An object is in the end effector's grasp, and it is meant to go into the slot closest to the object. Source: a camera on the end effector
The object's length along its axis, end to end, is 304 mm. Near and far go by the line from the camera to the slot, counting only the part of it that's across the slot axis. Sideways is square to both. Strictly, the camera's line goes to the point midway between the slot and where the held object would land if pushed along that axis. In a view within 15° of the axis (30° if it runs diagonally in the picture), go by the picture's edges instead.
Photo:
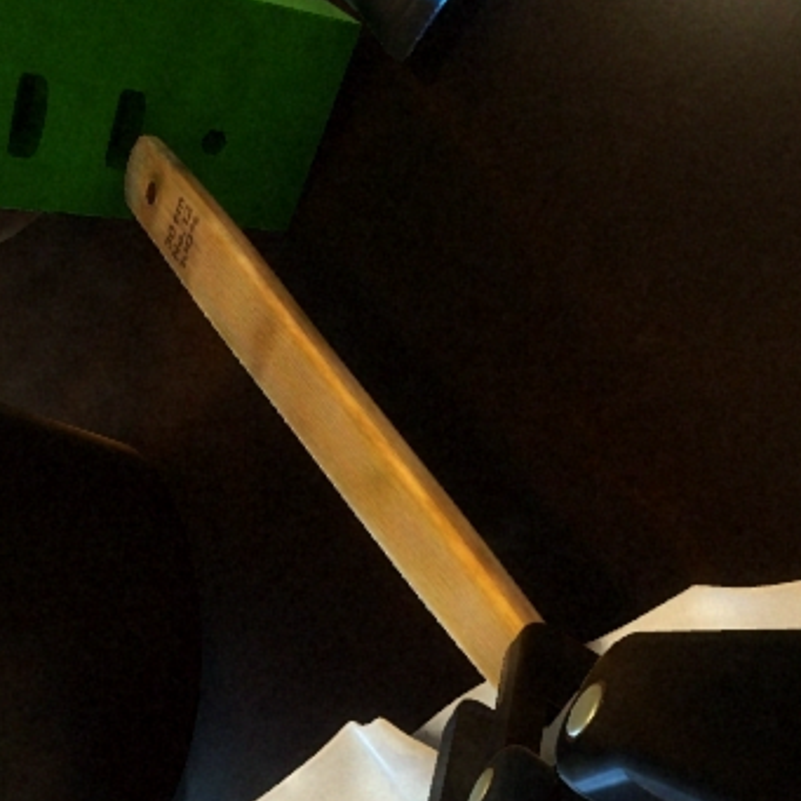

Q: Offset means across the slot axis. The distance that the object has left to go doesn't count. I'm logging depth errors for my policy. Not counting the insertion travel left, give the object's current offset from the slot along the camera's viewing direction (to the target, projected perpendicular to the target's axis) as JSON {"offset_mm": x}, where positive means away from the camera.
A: {"offset_mm": 8.0}
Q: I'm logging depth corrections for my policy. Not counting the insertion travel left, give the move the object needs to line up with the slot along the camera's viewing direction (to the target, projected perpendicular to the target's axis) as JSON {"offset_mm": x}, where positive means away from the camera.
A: {"offset_mm": -8.0}
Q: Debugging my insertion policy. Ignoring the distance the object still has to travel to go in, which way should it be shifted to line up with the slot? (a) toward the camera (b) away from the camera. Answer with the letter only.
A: a
